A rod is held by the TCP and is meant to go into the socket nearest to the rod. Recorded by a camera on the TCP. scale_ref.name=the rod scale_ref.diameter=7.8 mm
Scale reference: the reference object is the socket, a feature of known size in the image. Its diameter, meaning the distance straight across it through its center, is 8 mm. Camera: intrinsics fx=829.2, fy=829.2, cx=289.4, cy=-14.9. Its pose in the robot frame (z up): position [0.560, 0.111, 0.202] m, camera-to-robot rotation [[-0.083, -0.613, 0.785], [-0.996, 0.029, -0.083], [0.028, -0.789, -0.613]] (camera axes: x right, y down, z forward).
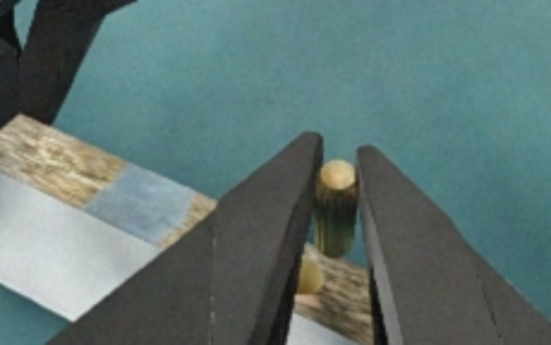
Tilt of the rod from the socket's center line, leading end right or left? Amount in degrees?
Right, 1°
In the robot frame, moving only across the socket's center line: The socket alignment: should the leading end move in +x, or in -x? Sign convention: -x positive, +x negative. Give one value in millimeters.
+1.0
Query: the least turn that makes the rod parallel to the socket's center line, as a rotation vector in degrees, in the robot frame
[2, 5, 0]
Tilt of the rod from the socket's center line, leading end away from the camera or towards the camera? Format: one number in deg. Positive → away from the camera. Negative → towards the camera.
+6
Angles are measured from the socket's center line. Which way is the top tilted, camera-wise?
Toward the camera.
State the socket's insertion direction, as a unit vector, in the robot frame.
[0.00, 0.00, -1.00]
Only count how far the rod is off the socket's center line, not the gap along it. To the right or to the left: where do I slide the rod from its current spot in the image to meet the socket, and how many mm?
To the left, 5.4 mm
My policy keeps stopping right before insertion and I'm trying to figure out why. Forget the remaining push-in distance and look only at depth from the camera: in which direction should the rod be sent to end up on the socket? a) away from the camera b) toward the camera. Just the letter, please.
b
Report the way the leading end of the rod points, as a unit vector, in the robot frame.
[0.10, -0.04, -0.99]
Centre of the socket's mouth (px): [303, 277]
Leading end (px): [333, 245]
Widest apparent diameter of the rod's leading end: 37 px
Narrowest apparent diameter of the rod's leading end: 33 px
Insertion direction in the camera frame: [-0.03, 0.79, 0.61]
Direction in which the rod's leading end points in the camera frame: [0.00, 0.73, 0.69]
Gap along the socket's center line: 8.7 mm
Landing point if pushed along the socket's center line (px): [330, 271]
